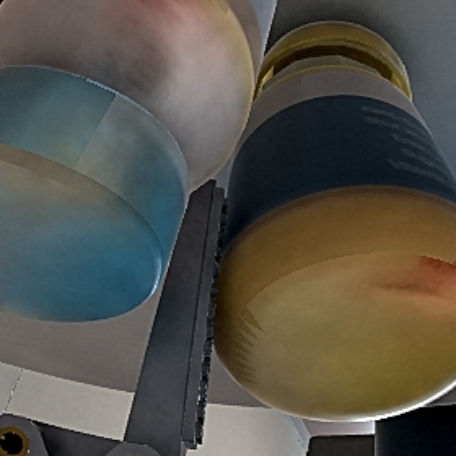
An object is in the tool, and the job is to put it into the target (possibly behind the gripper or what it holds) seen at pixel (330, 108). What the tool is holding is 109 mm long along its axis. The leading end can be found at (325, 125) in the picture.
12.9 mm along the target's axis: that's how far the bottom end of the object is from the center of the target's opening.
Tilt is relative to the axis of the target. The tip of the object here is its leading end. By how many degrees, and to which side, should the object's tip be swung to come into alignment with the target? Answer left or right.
6 degrees, right

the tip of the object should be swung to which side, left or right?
right

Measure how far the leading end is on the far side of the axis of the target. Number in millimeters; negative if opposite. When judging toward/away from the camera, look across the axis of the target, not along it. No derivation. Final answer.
-2.0

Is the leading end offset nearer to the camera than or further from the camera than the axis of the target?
nearer

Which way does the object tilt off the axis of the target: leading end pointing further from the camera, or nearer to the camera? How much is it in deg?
13 degrees further

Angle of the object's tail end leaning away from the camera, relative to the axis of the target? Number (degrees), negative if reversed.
-13

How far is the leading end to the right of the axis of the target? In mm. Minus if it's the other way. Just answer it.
-1.5
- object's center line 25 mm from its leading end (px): (331, 159)
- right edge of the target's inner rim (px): (405, 112)
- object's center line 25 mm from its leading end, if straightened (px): (322, 173)
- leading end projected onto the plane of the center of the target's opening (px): (326, 104)
